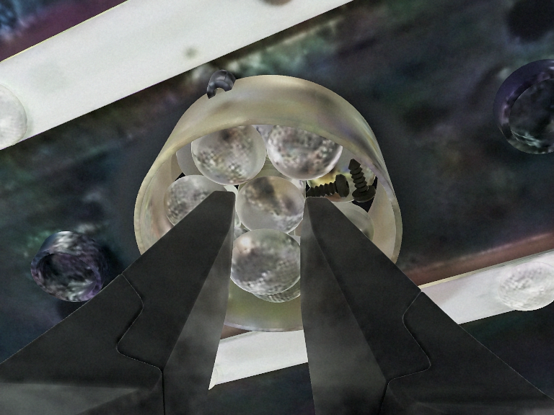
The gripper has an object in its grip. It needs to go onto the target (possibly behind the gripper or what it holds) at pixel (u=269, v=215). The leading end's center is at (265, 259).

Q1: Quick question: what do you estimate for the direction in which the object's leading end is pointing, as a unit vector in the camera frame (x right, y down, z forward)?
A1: [-0.01, -0.56, 0.83]
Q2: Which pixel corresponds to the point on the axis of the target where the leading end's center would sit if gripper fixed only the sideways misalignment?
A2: (264, 257)
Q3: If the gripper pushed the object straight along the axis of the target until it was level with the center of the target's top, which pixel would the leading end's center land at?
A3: (269, 217)
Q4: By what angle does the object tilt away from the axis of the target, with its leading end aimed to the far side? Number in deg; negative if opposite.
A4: 1
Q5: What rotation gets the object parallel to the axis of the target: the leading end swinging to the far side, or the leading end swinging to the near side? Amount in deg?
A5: near side, 1°
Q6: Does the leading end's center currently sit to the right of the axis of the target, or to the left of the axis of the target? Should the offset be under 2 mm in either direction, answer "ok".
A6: ok
